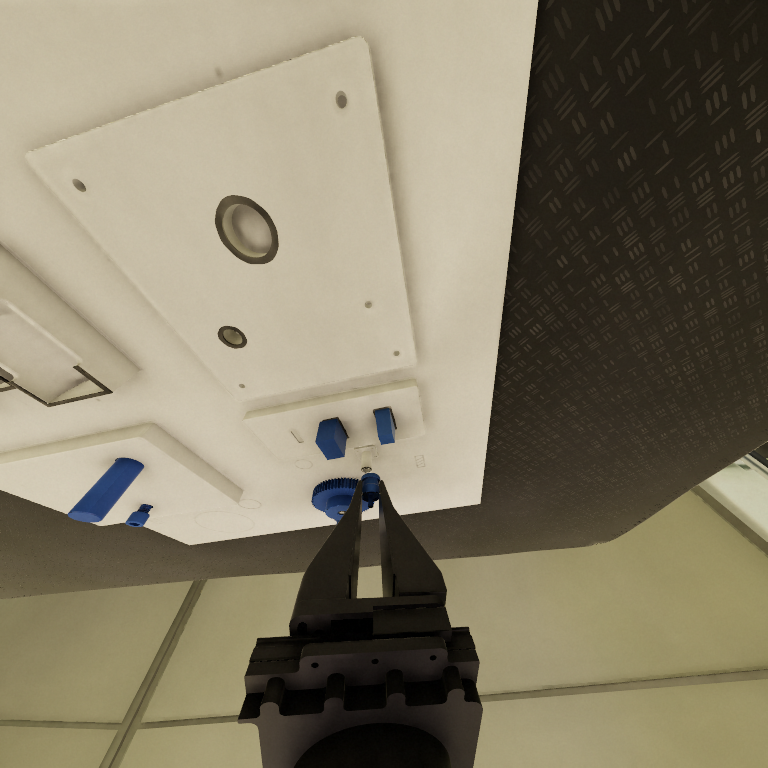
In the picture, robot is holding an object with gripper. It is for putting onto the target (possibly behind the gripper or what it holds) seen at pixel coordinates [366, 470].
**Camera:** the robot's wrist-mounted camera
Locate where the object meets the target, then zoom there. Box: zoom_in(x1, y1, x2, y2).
zoom_in(320, 440, 420, 540)
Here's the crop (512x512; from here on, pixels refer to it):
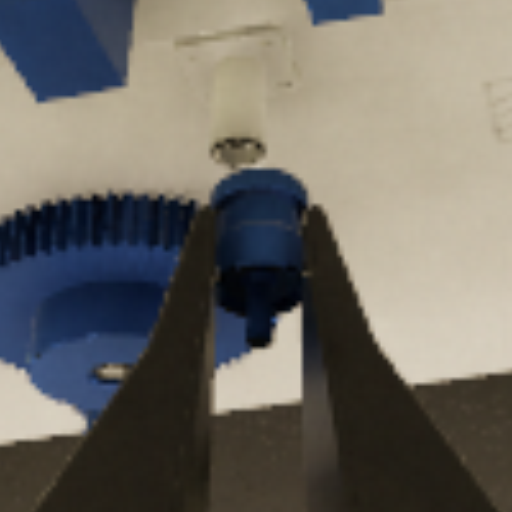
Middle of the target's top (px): (238,154)
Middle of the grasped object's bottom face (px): (259,196)
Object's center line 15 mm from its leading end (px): (259,292)
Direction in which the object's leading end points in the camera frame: [-0.04, -0.54, 0.84]
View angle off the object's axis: 54.7°
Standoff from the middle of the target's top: 8.2 mm
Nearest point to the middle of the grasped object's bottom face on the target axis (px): (237,205)
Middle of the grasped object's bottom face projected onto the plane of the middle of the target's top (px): (259,145)
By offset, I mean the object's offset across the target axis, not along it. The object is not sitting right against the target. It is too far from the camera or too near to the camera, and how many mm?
Too near to the camera, by 2.4 mm.
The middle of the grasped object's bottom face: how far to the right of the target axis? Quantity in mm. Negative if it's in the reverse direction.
3.3
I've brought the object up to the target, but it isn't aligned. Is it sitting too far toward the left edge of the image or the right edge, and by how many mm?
The right edge, 3.3 mm
